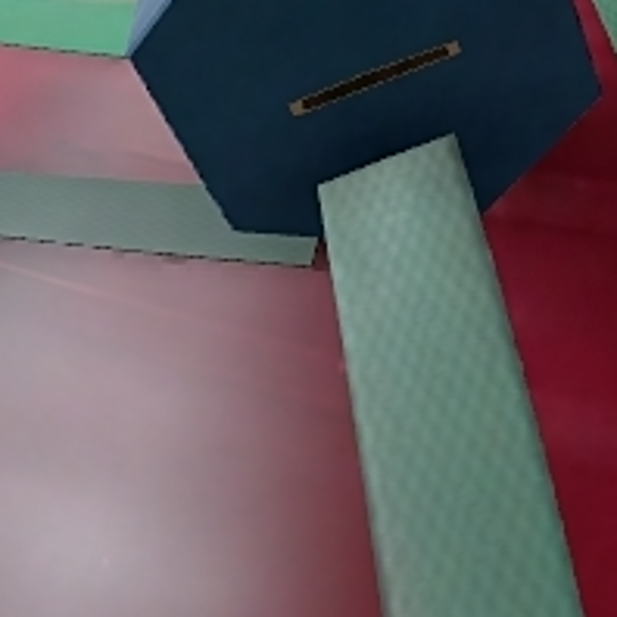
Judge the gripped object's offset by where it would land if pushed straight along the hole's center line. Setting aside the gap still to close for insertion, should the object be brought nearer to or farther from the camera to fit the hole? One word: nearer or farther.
nearer

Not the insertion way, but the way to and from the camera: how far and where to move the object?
7 mm closer to the camera

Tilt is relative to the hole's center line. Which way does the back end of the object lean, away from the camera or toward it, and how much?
Away from the camera, 12 degrees.
